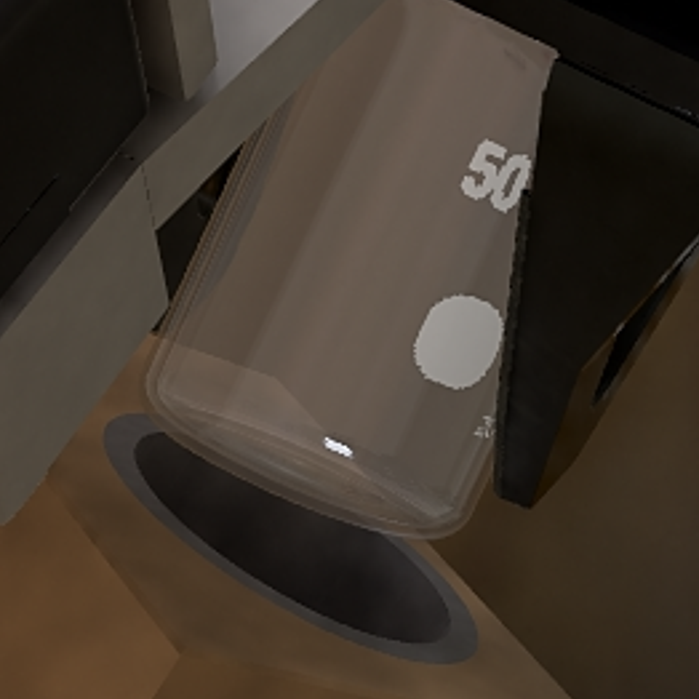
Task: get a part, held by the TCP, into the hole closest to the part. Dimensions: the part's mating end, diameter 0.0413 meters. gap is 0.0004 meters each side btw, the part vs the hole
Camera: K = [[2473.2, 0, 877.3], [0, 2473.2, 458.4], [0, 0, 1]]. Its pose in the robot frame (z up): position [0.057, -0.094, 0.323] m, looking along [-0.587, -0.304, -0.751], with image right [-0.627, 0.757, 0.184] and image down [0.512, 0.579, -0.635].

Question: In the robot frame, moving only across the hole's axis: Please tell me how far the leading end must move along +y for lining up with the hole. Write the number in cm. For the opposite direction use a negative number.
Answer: 0.38

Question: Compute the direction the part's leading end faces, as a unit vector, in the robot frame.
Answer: [0.70, 0.18, -0.69]

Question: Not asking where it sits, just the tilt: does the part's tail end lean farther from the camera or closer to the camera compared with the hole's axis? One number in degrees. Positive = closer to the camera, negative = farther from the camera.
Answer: -7

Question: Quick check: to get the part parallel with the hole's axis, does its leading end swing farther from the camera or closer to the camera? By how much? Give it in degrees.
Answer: Farther, 7°

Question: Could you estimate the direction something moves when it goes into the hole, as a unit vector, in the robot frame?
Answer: [0.68, 0.00, -0.73]

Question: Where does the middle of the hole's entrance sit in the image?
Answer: [296, 535]

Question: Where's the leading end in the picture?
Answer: [293, 477]

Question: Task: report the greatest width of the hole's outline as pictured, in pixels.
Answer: 364 px

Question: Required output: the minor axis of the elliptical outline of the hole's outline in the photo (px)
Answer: 108 px

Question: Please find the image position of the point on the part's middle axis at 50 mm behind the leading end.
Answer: [471, 88]

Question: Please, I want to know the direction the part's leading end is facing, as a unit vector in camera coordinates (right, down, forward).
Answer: [-0.43, 0.90, 0.05]

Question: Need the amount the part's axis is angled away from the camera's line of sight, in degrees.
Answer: 81°

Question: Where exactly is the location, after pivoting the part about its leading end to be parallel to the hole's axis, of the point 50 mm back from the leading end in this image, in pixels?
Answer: [524, 121]

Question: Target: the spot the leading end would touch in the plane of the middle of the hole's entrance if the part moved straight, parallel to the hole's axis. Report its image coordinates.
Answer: [268, 516]
